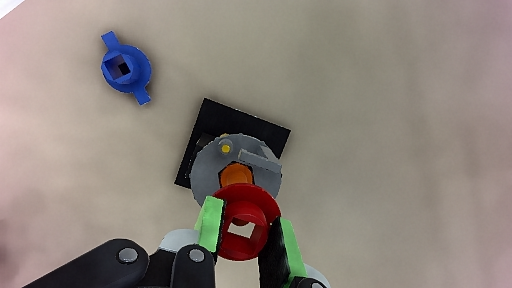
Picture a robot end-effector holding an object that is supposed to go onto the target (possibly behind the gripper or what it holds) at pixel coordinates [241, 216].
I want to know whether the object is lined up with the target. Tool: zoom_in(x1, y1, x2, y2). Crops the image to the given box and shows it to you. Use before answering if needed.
zoom_in(180, 150, 300, 270)
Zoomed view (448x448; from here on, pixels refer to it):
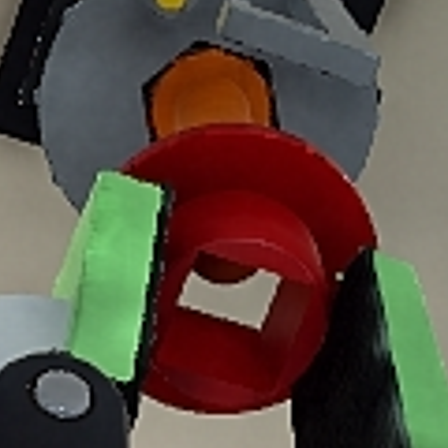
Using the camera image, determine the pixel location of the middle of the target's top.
(227, 247)
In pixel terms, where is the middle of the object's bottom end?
(228, 263)
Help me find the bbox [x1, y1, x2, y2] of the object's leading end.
[77, 121, 374, 398]
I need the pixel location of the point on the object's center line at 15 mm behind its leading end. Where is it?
(235, 319)
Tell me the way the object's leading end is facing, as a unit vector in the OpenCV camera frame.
[-0.11, -0.18, 0.98]
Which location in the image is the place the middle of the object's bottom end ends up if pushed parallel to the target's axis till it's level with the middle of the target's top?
(228, 262)
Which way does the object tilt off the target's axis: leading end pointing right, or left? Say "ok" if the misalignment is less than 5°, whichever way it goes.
ok
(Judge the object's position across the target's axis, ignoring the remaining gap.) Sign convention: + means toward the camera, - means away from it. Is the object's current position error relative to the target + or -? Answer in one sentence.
The error is -.
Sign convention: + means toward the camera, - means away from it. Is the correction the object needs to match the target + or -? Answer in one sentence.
The correction is +.
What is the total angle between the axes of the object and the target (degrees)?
0.5°
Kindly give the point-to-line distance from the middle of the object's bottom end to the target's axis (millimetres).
2 mm
